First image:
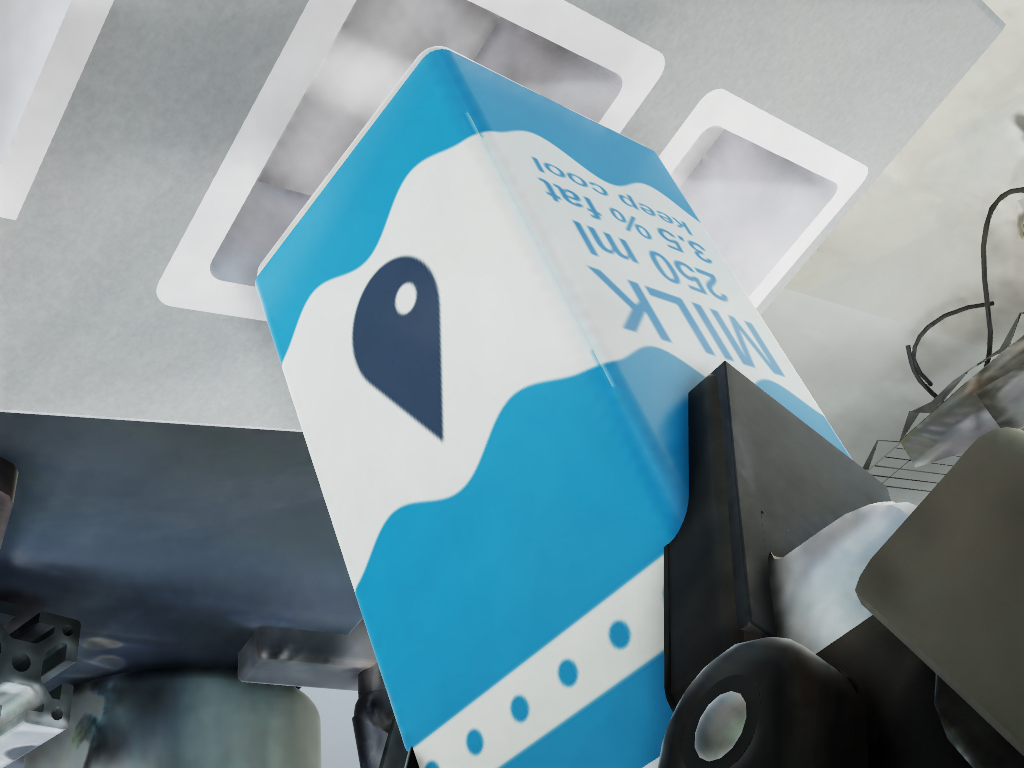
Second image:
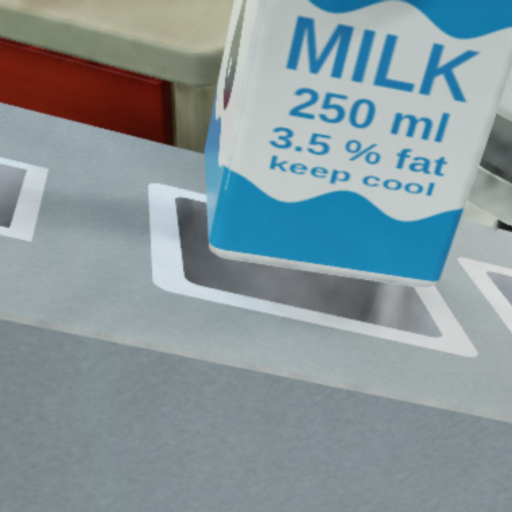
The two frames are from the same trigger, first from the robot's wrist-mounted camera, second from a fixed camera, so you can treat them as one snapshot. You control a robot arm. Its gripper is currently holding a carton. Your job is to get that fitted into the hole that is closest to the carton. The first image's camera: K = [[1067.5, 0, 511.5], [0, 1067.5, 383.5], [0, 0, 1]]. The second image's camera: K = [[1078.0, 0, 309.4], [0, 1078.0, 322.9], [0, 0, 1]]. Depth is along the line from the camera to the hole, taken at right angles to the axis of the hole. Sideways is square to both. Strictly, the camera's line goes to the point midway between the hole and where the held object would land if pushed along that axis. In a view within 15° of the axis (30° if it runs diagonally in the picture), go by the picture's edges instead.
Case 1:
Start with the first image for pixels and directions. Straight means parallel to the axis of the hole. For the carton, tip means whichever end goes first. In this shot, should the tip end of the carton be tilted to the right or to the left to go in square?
It should be tilted to the left.
